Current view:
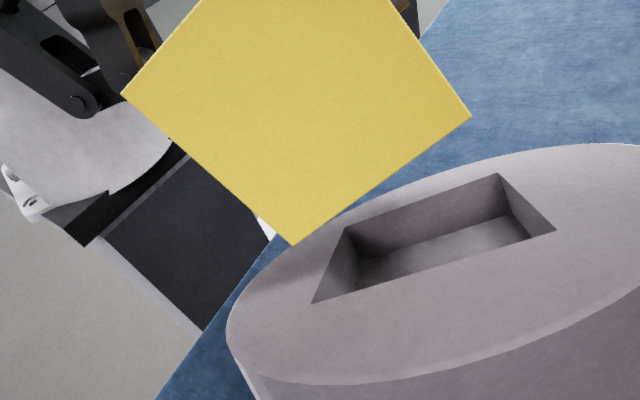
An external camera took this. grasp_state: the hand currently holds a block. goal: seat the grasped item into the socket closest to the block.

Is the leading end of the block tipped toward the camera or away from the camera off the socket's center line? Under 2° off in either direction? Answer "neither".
Away
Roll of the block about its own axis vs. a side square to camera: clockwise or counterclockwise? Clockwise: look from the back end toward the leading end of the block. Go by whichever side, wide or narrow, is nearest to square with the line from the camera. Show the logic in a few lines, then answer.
Across its leading end, its midline runs from (299, 196) to (442, 85)
Square to the camera, that would run from (299, 204) to (436, 81)
So it's rolled about 11° clockwise
Answer: Clockwise
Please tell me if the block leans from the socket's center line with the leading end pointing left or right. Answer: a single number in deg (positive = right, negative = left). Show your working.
Leading end at (365, 145)
50 mm back along its center line: (273, 41)
If it were straight, that would be at (311, 18)
The difference has a component of 41.8 px left
At about 2.87 px/mm, that's 41.8 / 2.87 = 14.6 mm
Its back end leans asin(14.6 / 50) = 17° that way, so its leading end points right
Answer: 17
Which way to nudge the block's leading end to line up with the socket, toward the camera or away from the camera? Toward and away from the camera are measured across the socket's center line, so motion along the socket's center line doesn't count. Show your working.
Leading end at (365, 145), socket at (418, 228)
Gap along the axis ≈ 33.6 mm
Pushed straight in, it lands at (397, 222)
Its miss has a component of 12.3 px away from the camera
Scale that way ≈ 0.82 px/mm
Offset = 12.3 / 0.82 = 15.0 mm
Answer: Toward
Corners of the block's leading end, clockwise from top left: (304, 161), (422, 64), (473, 117), (292, 247)
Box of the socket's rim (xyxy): [309, 172, 557, 304]
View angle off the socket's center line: 71°
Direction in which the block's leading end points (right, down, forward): [0.66, 0.65, 0.37]
